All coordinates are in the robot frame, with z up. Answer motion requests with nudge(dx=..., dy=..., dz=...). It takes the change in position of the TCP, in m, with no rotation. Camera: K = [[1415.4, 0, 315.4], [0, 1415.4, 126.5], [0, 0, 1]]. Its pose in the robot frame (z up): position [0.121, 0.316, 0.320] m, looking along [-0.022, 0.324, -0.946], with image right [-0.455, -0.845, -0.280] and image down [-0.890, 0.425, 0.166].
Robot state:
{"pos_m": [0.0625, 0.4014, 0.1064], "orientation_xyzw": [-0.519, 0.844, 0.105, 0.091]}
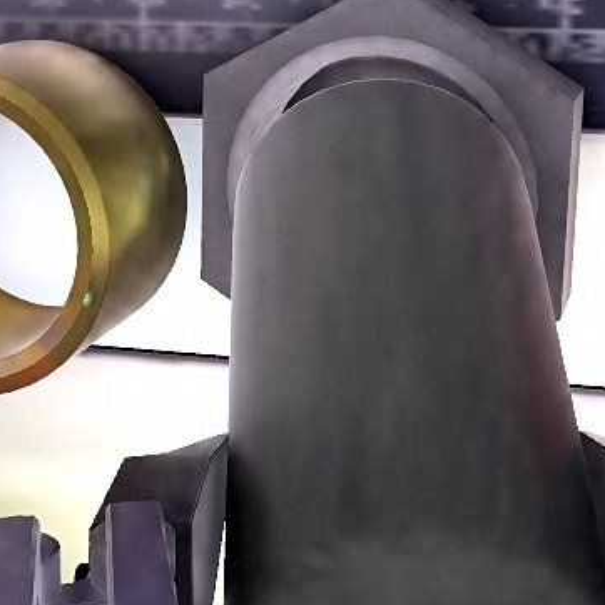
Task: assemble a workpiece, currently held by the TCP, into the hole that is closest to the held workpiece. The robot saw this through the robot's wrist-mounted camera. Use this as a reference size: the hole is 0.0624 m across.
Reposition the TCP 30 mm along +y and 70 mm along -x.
nudge(dx=-0.0700, dy=0.0300, dz=0.0000)
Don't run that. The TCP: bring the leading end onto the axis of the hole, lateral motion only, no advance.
nudge(dx=0.0011, dy=0.0039, dz=0.0000)
